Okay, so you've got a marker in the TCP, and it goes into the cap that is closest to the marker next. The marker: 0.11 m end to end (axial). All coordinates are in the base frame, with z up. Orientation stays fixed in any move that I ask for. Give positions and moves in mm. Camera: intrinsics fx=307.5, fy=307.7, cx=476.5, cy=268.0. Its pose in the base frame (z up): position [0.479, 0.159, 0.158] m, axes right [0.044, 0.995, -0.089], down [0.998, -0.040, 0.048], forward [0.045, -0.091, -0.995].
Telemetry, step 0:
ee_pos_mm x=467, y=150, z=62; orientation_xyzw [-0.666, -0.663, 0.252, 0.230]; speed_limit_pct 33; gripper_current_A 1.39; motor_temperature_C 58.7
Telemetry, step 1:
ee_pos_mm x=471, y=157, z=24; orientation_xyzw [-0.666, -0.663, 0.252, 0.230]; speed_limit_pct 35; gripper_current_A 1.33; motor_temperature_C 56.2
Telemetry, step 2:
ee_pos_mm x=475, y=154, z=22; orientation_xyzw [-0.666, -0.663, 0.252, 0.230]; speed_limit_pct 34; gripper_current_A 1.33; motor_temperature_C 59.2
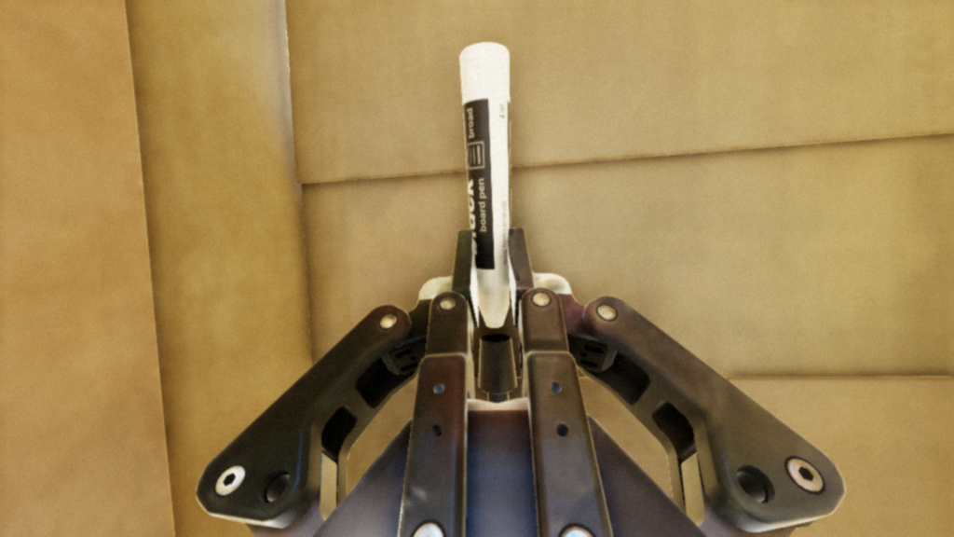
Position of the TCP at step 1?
x=471, y=157, z=24
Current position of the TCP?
x=475, y=154, z=22
